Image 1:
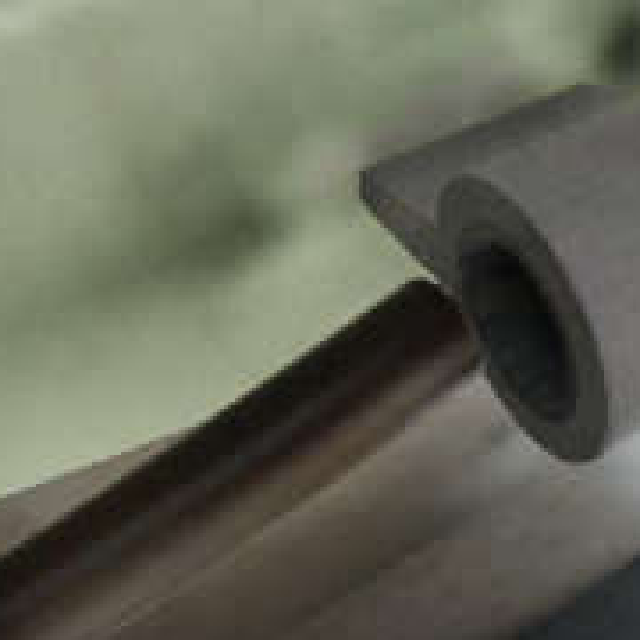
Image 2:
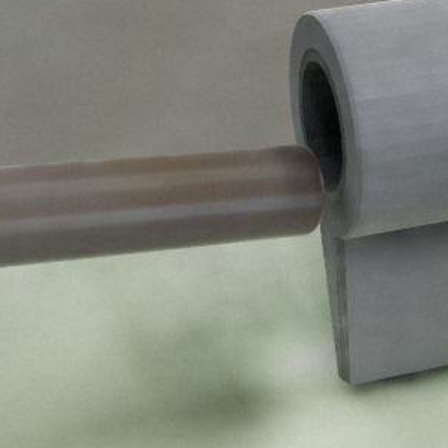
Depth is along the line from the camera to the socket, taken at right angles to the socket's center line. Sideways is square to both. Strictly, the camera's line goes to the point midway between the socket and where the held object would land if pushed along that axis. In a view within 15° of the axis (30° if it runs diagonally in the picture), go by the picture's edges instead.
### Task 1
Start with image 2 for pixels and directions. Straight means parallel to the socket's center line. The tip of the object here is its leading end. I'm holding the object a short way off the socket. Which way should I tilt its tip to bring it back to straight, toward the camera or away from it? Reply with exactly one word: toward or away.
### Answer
toward

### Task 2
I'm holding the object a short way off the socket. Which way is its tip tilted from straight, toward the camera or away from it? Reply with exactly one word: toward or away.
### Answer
away

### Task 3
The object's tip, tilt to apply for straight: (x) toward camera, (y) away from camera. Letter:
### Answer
x

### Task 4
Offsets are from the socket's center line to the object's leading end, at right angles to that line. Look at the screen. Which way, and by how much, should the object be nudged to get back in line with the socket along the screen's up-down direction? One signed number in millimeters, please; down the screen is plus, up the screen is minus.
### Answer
-8 mm

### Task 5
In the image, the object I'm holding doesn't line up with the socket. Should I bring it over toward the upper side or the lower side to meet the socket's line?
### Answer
upper

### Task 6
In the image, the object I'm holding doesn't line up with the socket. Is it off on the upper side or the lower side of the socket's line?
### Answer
lower

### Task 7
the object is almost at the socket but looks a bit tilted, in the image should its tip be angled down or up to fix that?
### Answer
its tip should be angled up.

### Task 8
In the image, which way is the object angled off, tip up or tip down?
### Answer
Tip down

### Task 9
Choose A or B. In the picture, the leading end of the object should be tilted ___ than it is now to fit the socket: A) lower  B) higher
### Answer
B
